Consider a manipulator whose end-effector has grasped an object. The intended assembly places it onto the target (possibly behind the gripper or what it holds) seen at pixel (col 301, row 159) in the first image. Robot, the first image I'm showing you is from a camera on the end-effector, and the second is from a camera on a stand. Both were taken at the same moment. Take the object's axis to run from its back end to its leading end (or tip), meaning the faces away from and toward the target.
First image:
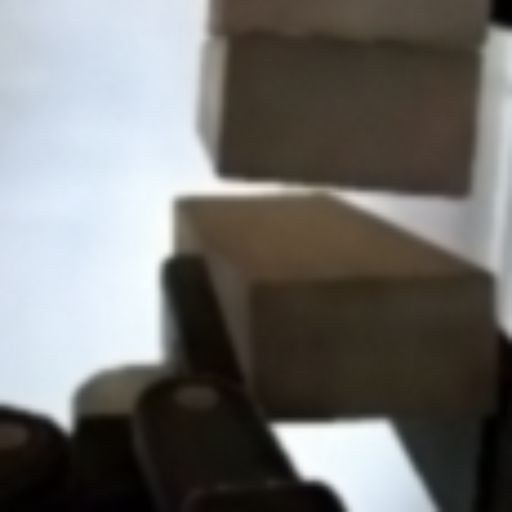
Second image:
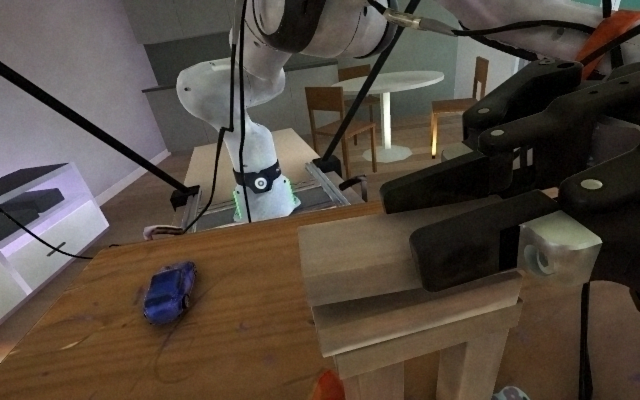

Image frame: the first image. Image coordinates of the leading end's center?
(298, 225)

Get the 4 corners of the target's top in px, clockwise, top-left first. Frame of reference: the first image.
(192, 132), (358, 144), (476, 203), (210, 182)

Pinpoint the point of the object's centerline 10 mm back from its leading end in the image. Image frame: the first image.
(300, 303)

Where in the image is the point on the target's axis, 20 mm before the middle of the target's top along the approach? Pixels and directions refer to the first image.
(287, 315)

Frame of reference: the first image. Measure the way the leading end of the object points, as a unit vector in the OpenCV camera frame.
[-0.03, -1.00, -0.07]

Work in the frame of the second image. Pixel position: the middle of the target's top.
(408, 277)

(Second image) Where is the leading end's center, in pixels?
(408, 261)

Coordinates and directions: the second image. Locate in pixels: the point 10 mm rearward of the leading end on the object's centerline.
(410, 240)

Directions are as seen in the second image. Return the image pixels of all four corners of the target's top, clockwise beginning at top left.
(304, 279), (478, 236), (526, 276), (316, 332)

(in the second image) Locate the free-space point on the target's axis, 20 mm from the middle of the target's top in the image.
(409, 234)

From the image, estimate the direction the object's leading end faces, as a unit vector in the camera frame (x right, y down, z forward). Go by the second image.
[0.11, 0.82, 0.56]

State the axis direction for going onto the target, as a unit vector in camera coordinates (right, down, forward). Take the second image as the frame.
[0.13, 0.87, 0.47]

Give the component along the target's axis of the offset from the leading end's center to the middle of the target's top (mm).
8.5 mm

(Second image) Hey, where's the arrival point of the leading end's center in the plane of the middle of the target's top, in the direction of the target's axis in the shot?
(408, 278)

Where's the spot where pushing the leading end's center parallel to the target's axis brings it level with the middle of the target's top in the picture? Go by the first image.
(304, 159)

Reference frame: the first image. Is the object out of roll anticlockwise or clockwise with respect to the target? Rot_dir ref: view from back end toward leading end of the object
Clockwise

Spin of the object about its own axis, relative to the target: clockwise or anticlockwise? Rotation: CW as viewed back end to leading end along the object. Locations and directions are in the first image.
Clockwise

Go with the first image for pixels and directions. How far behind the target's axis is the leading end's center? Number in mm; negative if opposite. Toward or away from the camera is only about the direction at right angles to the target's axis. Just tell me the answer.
0.3

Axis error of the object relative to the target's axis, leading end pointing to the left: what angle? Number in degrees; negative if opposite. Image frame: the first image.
6

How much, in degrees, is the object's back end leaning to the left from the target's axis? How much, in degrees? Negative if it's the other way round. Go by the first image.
-6
